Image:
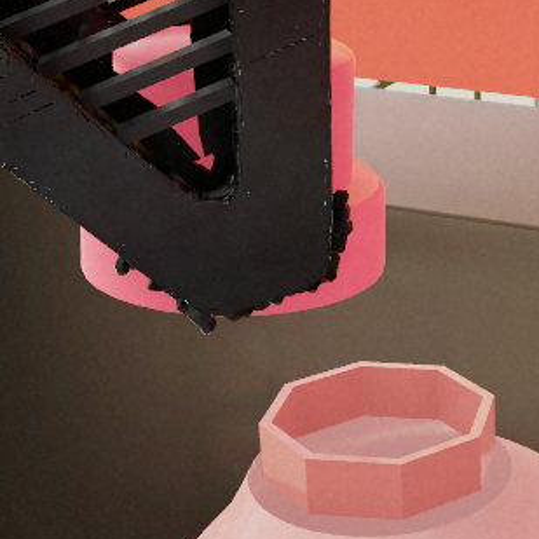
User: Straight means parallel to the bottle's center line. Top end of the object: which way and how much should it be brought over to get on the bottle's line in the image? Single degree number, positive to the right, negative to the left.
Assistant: -4°
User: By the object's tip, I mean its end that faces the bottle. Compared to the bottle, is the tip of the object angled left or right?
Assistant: Left.
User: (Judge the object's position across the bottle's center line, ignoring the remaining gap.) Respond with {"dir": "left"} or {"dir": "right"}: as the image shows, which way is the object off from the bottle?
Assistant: {"dir": "left"}
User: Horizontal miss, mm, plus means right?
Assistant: -16.8 mm
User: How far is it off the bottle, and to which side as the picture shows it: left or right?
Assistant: 16.8 mm to the left
